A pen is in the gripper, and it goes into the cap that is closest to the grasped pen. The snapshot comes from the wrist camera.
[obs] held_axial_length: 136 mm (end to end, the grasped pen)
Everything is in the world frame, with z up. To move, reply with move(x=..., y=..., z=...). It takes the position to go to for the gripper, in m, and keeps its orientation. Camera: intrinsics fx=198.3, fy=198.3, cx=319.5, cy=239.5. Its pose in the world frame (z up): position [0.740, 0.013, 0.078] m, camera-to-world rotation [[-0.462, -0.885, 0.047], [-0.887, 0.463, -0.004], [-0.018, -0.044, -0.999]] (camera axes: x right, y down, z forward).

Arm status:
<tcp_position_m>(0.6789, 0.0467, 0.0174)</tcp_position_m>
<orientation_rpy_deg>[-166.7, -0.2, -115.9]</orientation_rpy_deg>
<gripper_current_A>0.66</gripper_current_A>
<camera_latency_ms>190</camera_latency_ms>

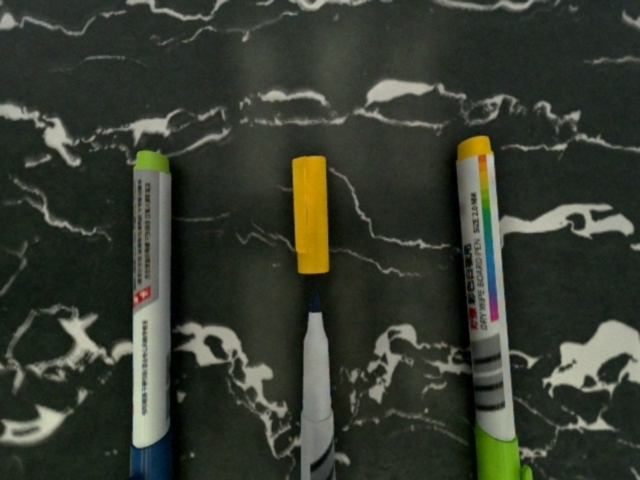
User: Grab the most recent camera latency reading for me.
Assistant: 190 ms

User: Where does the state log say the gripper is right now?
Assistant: (0.6789, 0.0467, 0.0174)

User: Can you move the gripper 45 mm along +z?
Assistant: move(x=0.6789, y=0.0467, z=0.0624)
